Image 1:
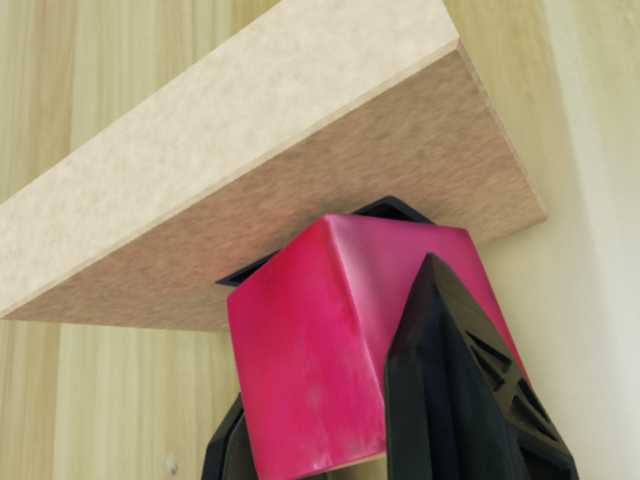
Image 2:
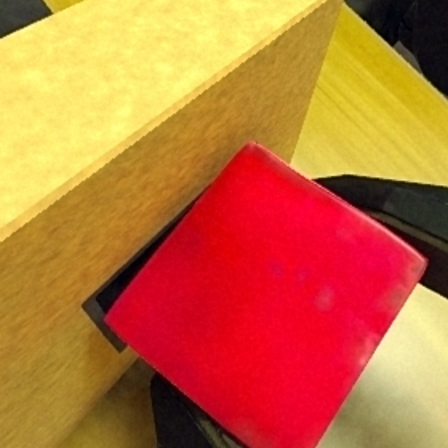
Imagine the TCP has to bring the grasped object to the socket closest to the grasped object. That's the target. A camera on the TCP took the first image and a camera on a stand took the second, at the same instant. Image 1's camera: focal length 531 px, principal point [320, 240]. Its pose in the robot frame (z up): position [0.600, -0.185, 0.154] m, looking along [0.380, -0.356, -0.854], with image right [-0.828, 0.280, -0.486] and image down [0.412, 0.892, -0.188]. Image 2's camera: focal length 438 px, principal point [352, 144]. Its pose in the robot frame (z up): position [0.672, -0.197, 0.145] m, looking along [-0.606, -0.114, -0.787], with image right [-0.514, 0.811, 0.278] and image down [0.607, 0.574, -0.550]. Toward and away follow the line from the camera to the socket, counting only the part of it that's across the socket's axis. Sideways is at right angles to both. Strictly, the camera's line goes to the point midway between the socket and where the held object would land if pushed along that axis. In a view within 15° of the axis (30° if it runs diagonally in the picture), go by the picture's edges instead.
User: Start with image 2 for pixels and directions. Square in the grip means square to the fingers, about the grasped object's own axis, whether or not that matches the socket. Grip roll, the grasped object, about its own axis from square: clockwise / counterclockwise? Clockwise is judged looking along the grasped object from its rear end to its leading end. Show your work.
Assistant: Across its leading end, its midline runs from [149, 314] to [268, 162]
Square in the fingers, that would run from [144, 314] to [269, 166]
So it's rolled about 7° counterclockwise
Answer: Counterclockwise
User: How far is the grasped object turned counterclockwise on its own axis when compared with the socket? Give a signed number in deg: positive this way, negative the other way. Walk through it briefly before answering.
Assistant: Across its leading end, its midline runs from [149, 314] to [268, 162]
Matched to the socket, that would run from [138, 309] to [269, 176]
So it's rolled about 22° counterclockwise
Answer: 22
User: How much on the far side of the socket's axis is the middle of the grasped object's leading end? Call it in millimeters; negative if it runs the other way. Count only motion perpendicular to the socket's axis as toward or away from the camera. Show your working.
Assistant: Image 2: leading end at [212, 234], socket at [187, 250]
Image 1: leading end at [345, 262], socket at [345, 258]
Let g be the gap along the axis, d the offset away from image 2's camera, and s the offset downward in image 2
s ≈ -5.9 mm
In image 2 it looks 1.8 mm out along the axis: 0.97 g + 0.25 d + 0.01 s = 1.8
In image 1 it looks -0.4 mm across the axis (right is positive): 0.61 d - 0.79 s = -0.4
Solving: g = 4.1 mm, d = -8.3 mm
Answer: -8.3
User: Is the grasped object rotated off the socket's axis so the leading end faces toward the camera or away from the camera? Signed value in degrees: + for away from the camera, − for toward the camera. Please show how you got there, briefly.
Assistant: If it were straight, the grasped object would be seen about 76° from end-on
It's seen about 73° from end-on
Its rear end leans 76 - 73 = 3° toward the camera, so its leading end points away from the camera
Answer: 3
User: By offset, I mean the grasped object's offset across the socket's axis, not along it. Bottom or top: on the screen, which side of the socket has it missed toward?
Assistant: top
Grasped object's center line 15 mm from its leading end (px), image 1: [364, 327]
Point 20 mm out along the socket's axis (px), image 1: [372, 339]
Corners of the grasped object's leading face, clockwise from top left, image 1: [222, 297], [327, 207], [469, 227], [356, 298]
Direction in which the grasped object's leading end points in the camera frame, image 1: [-0.24, -0.88, 0.40]
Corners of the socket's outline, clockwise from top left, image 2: [94, 297], [253, 148], [238, 224], [125, 345]
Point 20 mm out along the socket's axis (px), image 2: [255, 304]
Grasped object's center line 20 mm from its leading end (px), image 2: [286, 290]
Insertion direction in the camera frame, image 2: [-0.81, -0.57, 0.11]
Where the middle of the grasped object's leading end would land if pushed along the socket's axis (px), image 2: [197, 223]
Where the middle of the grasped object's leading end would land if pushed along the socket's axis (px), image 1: [339, 246]
